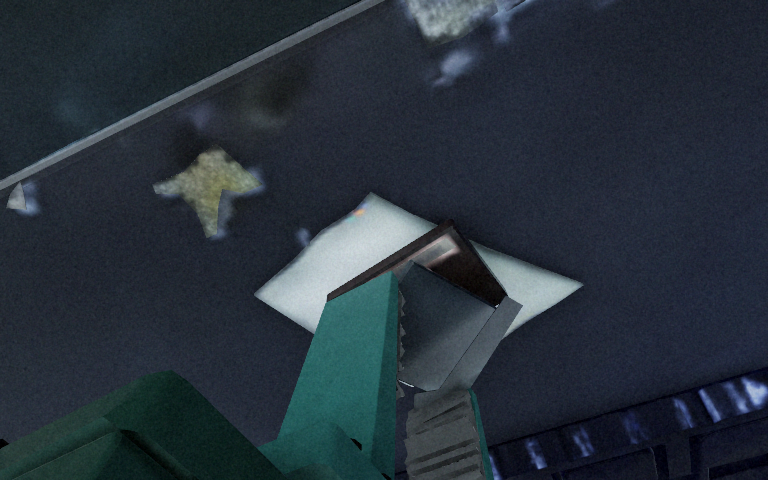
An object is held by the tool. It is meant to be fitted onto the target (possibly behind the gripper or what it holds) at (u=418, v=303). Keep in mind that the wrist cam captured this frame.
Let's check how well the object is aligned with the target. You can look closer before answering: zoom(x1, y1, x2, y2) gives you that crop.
zoom(230, 110, 600, 480)
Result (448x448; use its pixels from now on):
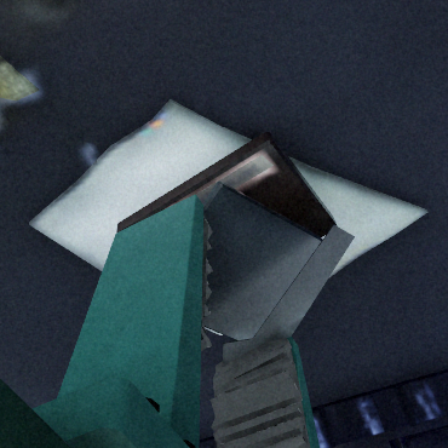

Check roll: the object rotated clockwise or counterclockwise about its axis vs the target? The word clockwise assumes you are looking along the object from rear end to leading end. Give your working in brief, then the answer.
Across its leading end, its midline runs from (195, 318) to (271, 208)
Matched to the target, that would run from (179, 307) to (286, 221)
So it's rolled about 19° counterclockwise
=> counterclockwise

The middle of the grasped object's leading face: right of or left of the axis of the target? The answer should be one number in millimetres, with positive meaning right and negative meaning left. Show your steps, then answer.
Leading end at (232, 264), target at (228, 233)
Gap along the axis ≈ 13.3 mm
Pushed straight on, it lands at (227, 232)
Its miss has a component of 0.6 px left
Scale that way ≈ 3.39 px/mm
Offset = 0.6 / 3.39 = 0.2 mm
=> -0.2

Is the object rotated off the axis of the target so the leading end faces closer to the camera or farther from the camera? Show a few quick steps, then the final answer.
Leading end at (232, 264)
10 mm back along its center line: (243, 284)
If it were straight, that would be at (237, 292)
The difference has a component of 5.8 px closer to the camera
At about 2.66 px/mm, that's 5.8 / 2.66 = 2.2 mm
Its rear end leans asin(2.2 / 10) = 13° that way, so its leading end points farther from the camera
=> farther

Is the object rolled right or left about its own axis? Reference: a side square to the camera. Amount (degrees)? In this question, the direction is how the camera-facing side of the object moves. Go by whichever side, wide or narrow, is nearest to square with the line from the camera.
left, 30 degrees

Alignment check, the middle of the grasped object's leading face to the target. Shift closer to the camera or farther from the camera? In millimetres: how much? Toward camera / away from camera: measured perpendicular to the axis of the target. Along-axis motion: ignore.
farther, 0.6 mm

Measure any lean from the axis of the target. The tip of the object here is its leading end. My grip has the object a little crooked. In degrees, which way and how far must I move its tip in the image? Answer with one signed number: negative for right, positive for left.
-11°

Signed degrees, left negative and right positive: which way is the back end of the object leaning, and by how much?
+11°
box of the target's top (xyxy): [113, 140, 340, 308]
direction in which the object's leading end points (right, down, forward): [-0.20, -0.32, 0.93]
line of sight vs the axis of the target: 42 degrees
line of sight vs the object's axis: 34 degrees
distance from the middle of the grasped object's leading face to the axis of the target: 0.6 mm
